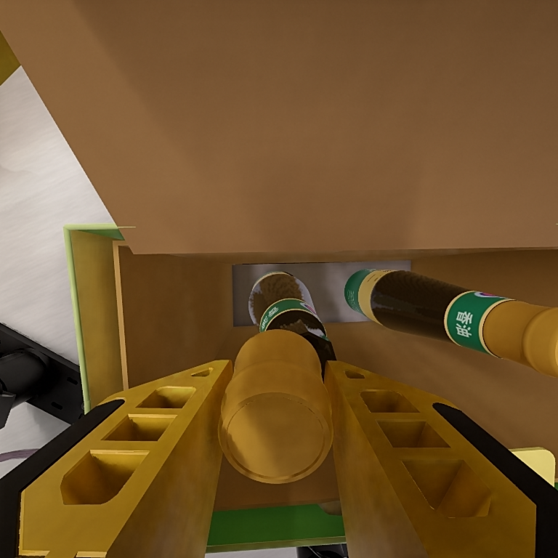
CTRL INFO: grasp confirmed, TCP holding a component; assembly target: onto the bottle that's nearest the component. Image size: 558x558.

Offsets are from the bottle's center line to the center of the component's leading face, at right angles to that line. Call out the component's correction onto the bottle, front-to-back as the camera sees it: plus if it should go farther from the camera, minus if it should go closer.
+3.8 mm
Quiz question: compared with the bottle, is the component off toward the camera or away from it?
Toward it
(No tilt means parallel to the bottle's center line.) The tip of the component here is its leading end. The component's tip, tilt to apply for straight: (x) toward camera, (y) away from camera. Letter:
y
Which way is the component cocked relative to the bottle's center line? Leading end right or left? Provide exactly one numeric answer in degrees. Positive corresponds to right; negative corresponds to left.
7.2
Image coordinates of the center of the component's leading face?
(277, 368)
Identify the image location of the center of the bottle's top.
(305, 364)
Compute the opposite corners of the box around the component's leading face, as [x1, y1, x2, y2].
[235, 329, 320, 404]
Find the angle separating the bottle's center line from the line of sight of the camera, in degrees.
24.1°
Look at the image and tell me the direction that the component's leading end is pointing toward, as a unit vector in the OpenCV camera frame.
[0.02, -0.23, 0.97]
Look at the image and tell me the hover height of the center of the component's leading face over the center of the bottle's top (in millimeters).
4.0 mm
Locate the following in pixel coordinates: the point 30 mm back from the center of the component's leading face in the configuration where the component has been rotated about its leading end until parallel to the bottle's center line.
(284, 412)
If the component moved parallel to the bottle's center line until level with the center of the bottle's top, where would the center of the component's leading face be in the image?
(277, 364)
